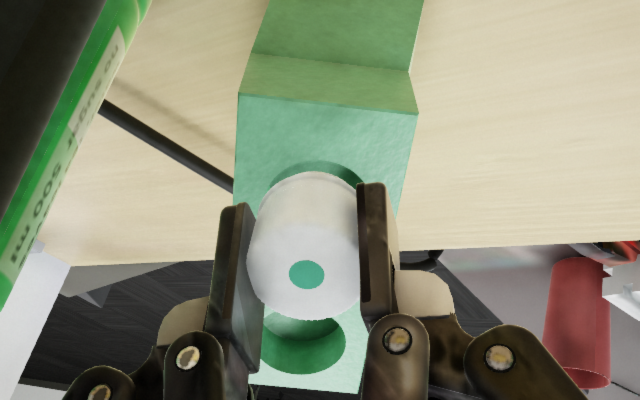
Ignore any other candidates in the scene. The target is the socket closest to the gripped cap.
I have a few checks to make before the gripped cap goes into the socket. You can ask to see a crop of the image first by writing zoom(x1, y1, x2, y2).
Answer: zoom(210, 40, 500, 330)
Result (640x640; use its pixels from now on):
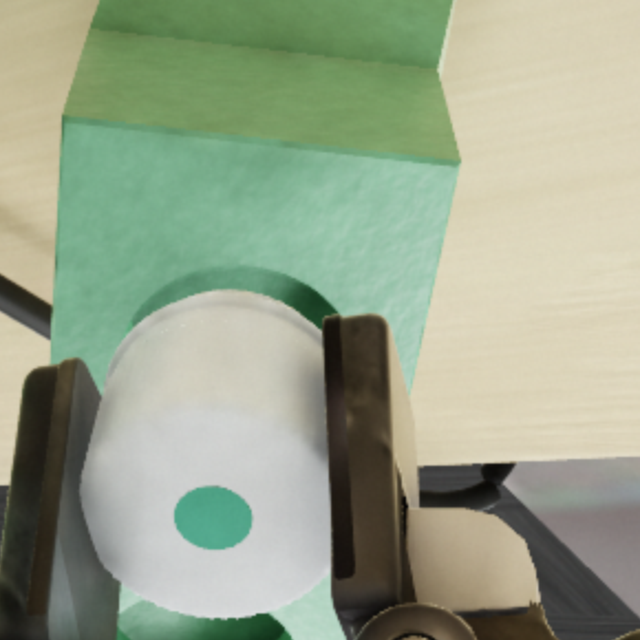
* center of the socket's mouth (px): (237, 369)
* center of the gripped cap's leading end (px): (232, 379)
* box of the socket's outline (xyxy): [118, 266, 356, 463]
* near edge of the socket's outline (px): (242, 265)
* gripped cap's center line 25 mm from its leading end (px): (216, 498)
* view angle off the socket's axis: 34°
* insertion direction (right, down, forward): [0.02, -0.54, 0.84]
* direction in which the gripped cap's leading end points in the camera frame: [0.07, -0.51, 0.86]
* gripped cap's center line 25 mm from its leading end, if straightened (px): (227, 505)
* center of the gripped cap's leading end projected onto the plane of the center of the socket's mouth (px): (236, 298)

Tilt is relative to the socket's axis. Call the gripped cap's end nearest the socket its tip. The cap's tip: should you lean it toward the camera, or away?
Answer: toward

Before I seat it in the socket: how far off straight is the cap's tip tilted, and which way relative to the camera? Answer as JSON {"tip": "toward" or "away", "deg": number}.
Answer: {"tip": "away", "deg": 2}

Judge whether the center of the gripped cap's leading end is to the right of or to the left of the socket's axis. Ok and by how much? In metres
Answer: left, 0.0006 m

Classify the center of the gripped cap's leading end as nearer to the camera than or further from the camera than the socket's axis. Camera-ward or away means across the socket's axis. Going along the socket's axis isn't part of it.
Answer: nearer

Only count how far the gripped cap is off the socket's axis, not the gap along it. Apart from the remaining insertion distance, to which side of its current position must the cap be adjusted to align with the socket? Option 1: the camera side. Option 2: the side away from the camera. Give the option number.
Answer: 2

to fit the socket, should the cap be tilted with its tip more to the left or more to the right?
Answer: left

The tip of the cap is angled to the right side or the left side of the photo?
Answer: It is angled to the right side.
